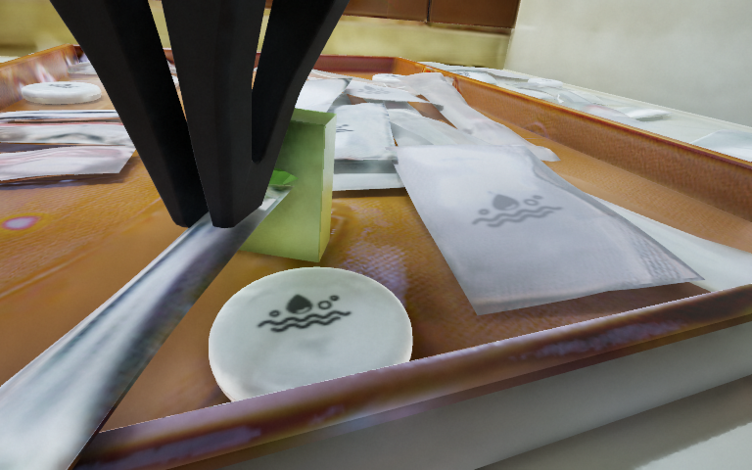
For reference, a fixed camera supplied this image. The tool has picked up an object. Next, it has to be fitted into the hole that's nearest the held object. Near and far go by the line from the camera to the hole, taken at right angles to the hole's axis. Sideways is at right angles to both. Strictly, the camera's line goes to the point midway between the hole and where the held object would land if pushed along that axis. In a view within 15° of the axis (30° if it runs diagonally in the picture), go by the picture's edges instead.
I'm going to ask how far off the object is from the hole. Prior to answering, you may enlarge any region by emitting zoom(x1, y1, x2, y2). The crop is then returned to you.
zoom(140, 90, 360, 310)
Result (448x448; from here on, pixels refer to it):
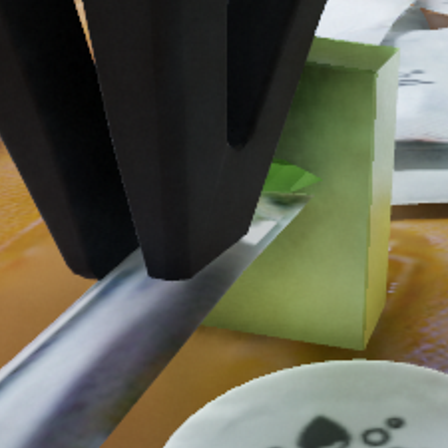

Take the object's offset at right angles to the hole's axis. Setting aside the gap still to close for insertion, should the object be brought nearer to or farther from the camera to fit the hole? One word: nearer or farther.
nearer

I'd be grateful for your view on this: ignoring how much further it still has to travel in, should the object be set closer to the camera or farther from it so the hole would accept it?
closer
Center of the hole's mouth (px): [256, 174]
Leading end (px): [254, 189]
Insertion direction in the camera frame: [0.12, -0.48, 0.87]

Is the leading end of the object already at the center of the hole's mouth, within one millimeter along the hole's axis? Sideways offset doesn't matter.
Yes
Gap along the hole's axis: 0 mm
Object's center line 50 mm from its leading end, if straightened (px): [31, 412]
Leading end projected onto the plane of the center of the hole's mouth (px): [255, 188]
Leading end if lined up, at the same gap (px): [255, 174]
